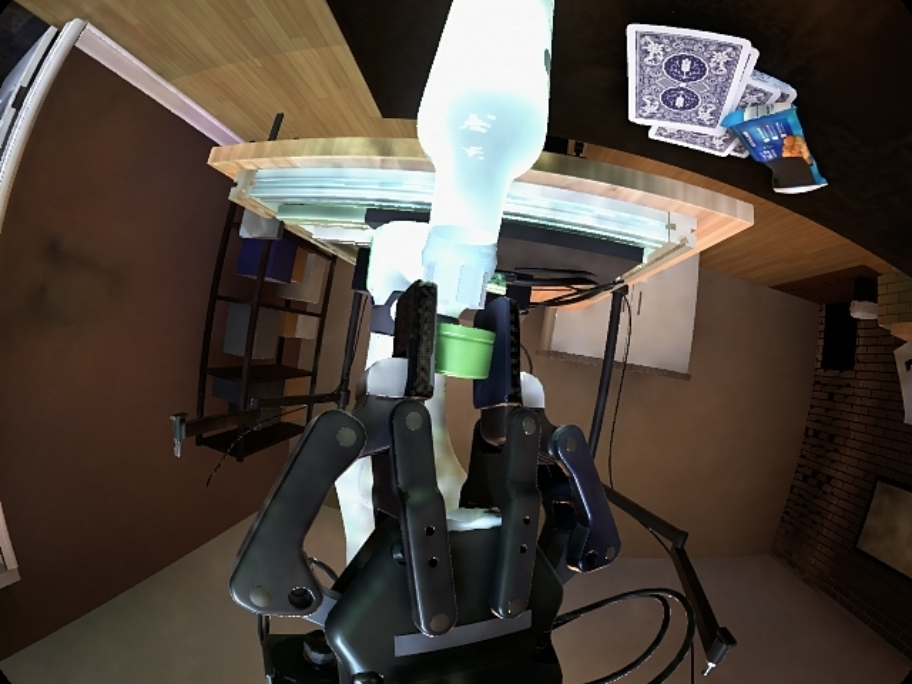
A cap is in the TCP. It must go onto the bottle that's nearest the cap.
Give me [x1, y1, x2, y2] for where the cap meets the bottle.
[360, 260, 510, 410]
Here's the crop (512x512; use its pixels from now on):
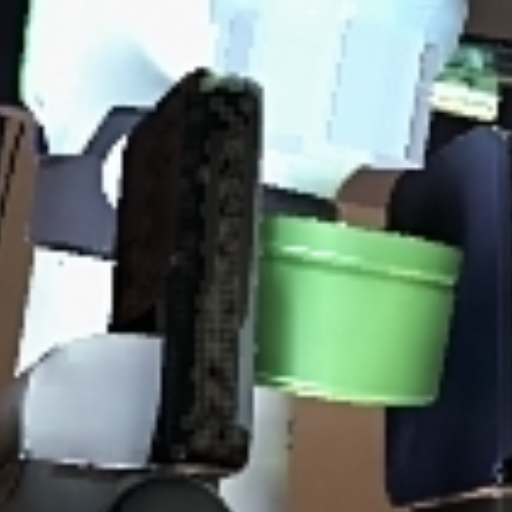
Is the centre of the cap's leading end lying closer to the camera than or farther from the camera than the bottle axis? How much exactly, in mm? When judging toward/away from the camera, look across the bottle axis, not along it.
Hard to tell from this view: somewhere between 15.0 mm closer and 8.0 mm farther. I'd look again from closer, or from another side.
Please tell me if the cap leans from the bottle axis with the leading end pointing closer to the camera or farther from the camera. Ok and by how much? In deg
farther, 1°
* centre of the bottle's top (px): (311, 149)
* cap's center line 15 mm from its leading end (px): (303, 373)
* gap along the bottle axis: 7.4 mm
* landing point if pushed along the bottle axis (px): (339, 156)
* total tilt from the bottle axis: 1°
